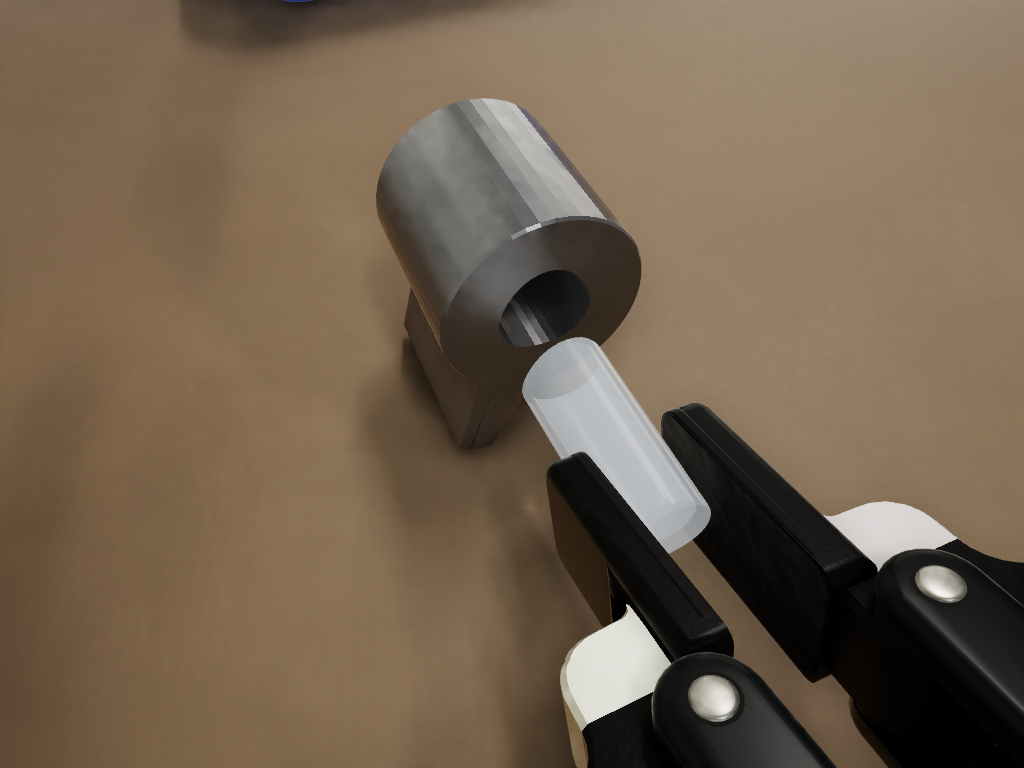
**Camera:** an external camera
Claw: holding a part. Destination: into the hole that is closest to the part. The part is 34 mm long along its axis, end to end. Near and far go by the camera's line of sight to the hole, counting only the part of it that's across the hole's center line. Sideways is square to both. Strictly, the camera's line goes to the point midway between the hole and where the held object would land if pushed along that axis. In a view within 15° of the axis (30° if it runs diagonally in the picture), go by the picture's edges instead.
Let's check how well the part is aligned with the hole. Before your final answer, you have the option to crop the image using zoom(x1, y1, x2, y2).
zoom(390, 190, 780, 580)
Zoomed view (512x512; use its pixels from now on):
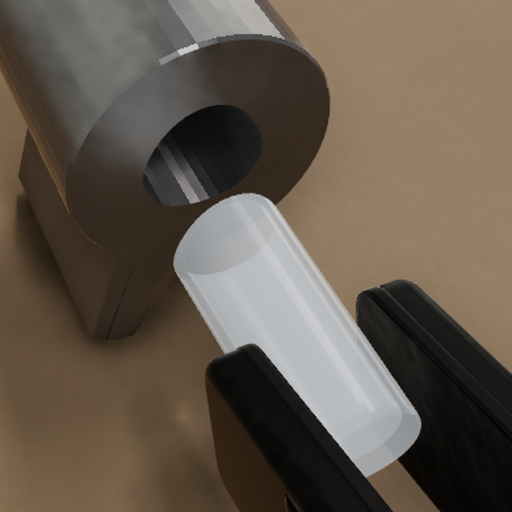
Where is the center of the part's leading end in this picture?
[228, 238]
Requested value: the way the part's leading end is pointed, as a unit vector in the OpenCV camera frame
[-0.40, -0.70, 0.59]
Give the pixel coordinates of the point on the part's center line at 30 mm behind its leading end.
[347, 423]
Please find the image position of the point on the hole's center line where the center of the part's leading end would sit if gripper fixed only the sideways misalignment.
[244, 222]
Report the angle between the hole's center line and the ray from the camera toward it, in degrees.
51°
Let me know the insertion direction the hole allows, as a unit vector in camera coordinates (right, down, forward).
[-0.39, -0.71, 0.58]
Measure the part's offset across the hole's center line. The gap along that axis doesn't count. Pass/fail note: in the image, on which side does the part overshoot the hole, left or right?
Left
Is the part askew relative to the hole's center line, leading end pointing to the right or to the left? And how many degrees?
Left, 1°
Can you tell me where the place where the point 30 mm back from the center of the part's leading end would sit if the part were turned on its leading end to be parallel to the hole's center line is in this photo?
[342, 426]
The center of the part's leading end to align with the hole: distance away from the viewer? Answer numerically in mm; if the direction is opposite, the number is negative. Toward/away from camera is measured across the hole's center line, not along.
-1.3
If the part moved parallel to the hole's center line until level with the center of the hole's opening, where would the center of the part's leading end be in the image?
[189, 174]
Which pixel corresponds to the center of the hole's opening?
[203, 158]
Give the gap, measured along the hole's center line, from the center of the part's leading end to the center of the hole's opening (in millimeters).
12.5 mm
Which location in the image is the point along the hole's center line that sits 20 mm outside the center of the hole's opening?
[270, 264]
